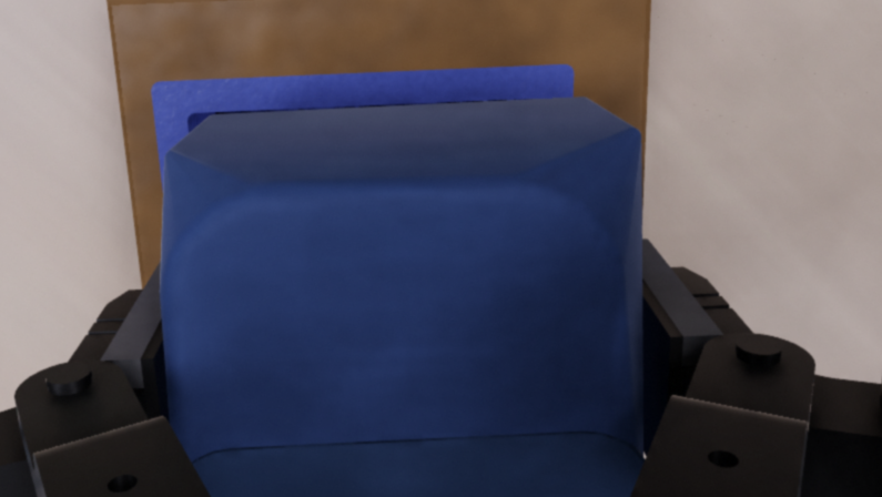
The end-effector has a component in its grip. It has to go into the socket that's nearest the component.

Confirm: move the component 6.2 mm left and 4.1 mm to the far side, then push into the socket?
Not yet. Tilt the component's back end 4° to the far side, pivoting on its leading end. Then make that move, and slide it straight in.
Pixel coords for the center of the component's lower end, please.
[406, 291]
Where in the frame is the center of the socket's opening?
[372, 273]
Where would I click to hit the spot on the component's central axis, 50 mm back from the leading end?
[418, 430]
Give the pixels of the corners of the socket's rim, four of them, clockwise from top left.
[186, 113], [540, 98], [537, 417], [219, 432]
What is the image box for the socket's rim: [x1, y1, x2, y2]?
[186, 98, 540, 432]
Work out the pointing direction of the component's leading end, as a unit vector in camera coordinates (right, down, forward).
[-0.01, -0.21, 0.98]
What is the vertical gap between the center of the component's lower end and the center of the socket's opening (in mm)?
18.6 mm
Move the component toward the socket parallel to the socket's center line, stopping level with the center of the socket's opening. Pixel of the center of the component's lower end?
[402, 252]
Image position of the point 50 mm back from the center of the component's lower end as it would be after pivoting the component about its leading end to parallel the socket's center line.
[423, 456]
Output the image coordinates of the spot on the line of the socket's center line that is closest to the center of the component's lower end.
[373, 314]
